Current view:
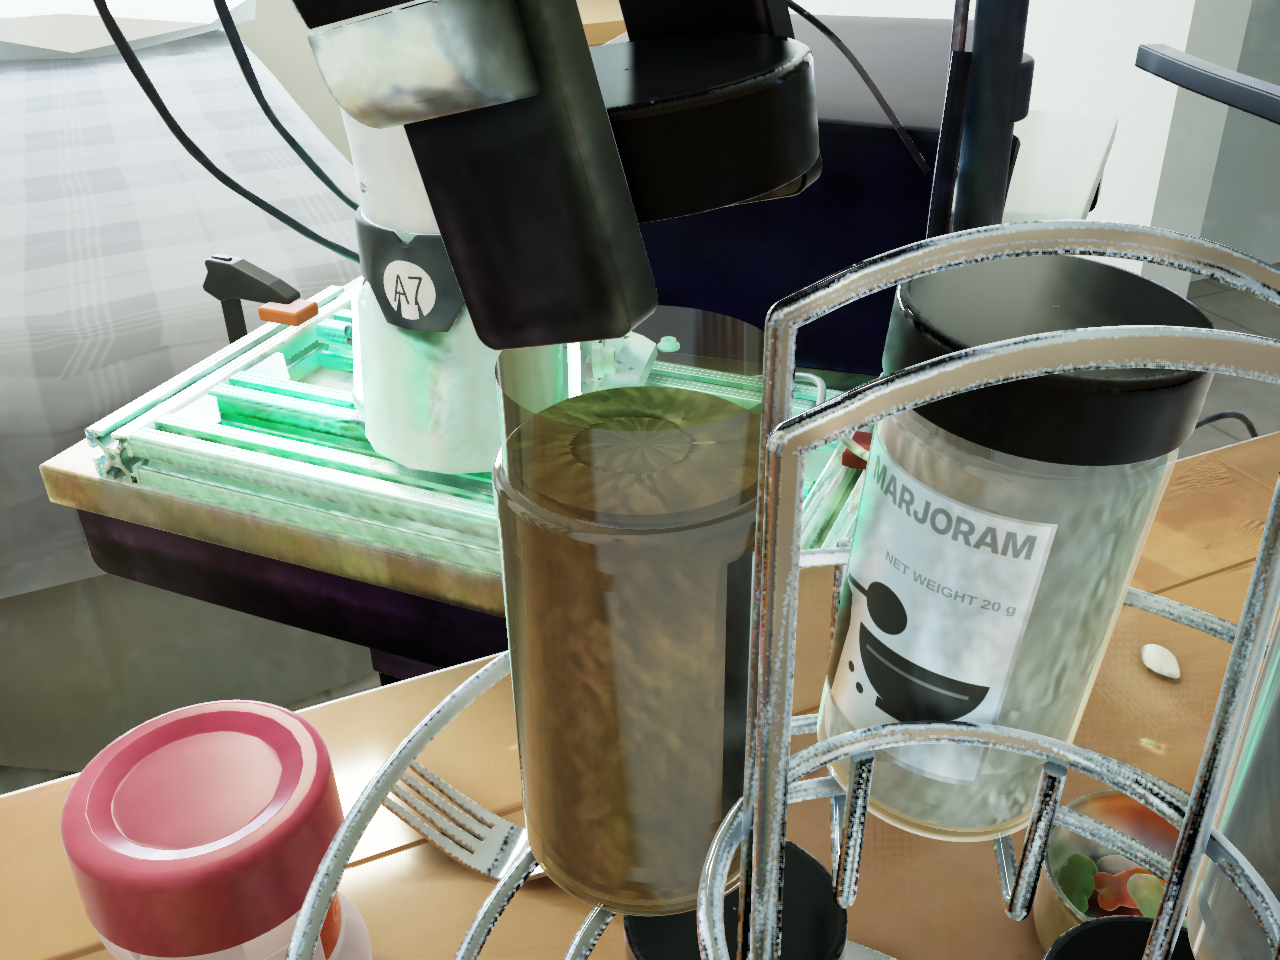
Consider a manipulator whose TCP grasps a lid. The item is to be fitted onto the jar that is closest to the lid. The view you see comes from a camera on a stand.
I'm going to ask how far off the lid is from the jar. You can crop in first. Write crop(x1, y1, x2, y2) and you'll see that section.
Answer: crop(250, 0, 920, 670)
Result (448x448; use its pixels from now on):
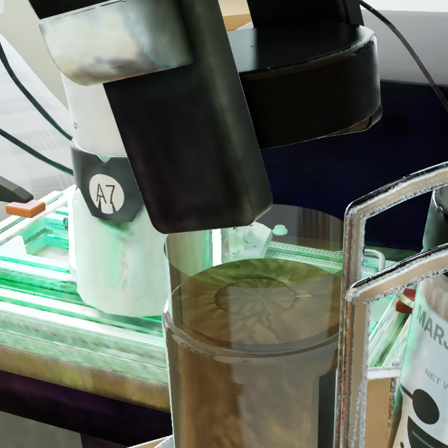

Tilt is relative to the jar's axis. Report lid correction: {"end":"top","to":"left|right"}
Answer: {"end":"top","to":"right"}

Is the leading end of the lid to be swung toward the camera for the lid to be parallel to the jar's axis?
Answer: No
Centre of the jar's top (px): (262, 296)
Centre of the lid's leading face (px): (260, 114)
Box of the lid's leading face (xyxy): [143, 84, 380, 153]
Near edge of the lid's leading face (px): (260, 150)
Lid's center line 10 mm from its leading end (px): (253, 60)
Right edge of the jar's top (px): (350, 294)
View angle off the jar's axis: 61°
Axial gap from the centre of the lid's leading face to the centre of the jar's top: 39.1 mm
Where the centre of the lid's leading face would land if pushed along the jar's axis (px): (264, 296)
